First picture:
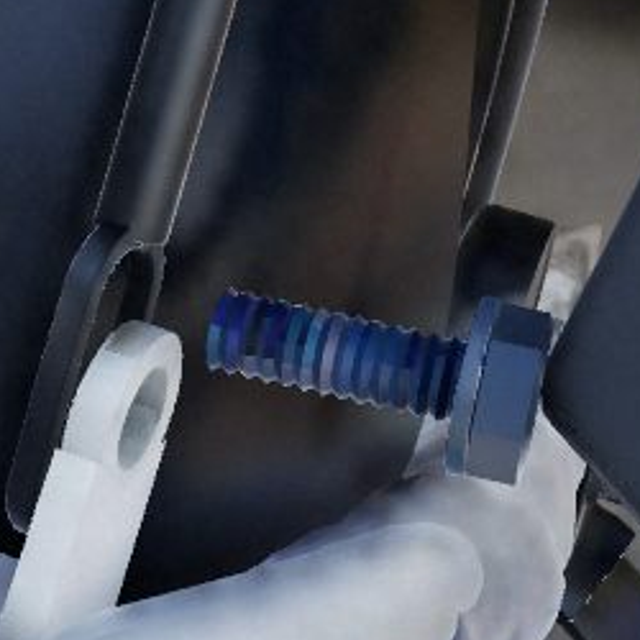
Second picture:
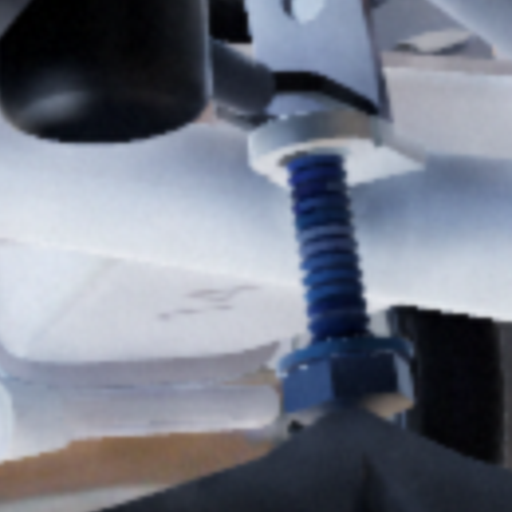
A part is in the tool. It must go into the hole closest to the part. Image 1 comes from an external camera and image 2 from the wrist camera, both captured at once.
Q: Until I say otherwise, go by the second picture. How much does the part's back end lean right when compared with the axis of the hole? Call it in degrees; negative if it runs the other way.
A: 0

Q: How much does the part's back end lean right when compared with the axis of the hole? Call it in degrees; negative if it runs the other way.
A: 0

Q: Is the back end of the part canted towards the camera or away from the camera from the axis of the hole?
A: Towards

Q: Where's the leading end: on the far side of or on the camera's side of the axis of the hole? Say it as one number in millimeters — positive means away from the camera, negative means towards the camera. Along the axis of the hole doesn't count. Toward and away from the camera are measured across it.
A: -7.4

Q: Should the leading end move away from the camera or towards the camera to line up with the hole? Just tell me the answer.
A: Away

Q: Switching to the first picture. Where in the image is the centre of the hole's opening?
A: [143, 418]

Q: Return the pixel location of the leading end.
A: [221, 328]

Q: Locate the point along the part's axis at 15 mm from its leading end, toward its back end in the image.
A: [434, 376]

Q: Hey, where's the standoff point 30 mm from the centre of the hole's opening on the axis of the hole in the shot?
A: [582, 560]

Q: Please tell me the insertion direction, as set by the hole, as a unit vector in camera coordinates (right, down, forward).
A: [-0.95, -0.27, 0.18]

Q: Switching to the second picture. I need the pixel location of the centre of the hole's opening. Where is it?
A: [313, 157]

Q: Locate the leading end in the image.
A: [315, 165]

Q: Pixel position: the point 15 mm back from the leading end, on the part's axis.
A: [339, 330]

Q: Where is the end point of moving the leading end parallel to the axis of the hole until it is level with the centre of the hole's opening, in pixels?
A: [310, 136]

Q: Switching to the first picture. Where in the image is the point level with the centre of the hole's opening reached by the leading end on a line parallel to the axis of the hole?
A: [184, 317]
